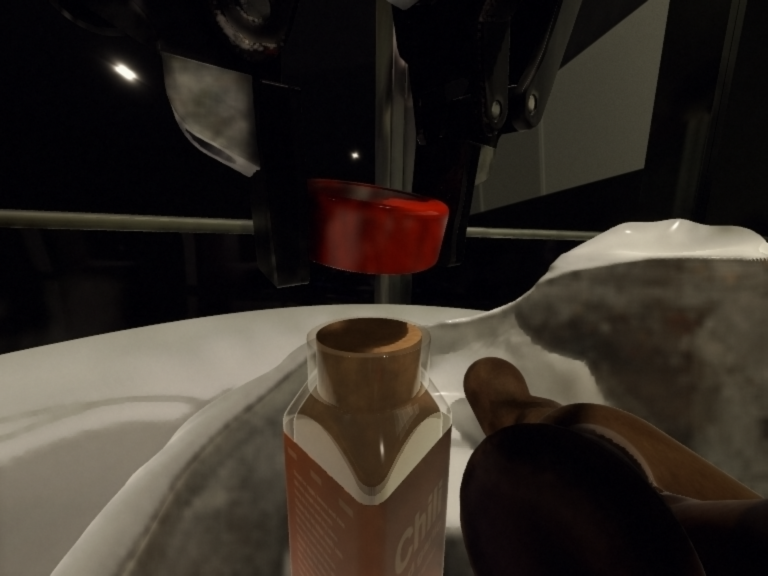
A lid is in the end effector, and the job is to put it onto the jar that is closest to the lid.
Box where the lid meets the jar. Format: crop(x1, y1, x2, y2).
crop(230, 150, 500, 420)
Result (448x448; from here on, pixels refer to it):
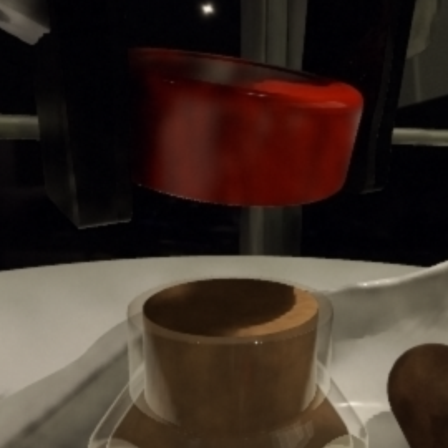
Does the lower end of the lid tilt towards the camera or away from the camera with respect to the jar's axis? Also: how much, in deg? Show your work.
If it were straight, the lid would be seen about 90° from end-on
It's seen about 73° from end-on
Its upper end leans 90 - 73 = 17° towards the camera, so its lower end points away from the camera
=> 17° away
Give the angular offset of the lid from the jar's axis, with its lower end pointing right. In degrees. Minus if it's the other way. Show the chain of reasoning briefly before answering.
Lower end at [224, 156]
10 mm back along its center line: [231, 100]
If it were straight, that would be at [225, 99]
The difference has a component of 6.7 px right
At about 5.74 px/mm, that's 6.7 / 5.74 = 1.2 mm
Its upper end leans asin(1.2 / 10) = 7° that way, so its lower end points left
=> -7
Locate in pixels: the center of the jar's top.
[231, 300]
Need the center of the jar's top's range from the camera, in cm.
8.1 cm
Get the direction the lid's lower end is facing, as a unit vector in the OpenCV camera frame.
[-0.15, 0.89, 0.44]
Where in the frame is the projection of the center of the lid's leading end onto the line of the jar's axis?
[233, 156]
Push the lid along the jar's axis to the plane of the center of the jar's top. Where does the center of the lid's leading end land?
[223, 298]
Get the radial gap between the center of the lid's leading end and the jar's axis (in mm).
2.0
